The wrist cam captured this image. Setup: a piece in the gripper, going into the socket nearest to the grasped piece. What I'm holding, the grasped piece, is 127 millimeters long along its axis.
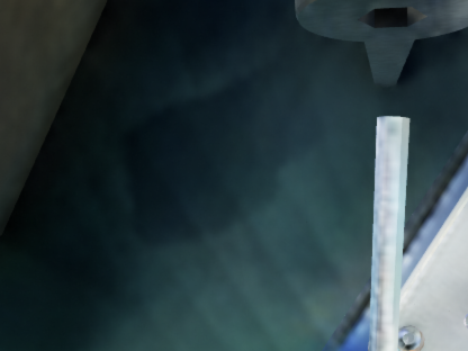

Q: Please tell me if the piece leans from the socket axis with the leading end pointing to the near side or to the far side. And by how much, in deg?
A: Near side, 2°

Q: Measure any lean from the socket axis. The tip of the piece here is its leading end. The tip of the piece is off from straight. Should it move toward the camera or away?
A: away

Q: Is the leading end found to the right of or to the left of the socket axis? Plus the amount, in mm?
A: 0 mm

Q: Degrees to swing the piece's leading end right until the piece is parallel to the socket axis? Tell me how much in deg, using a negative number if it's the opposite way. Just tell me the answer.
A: -4
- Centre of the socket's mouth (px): (392, 18)
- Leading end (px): (393, 117)
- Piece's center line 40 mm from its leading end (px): (383, 337)
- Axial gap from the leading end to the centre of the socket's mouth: 15 mm
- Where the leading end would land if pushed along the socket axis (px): (390, 18)
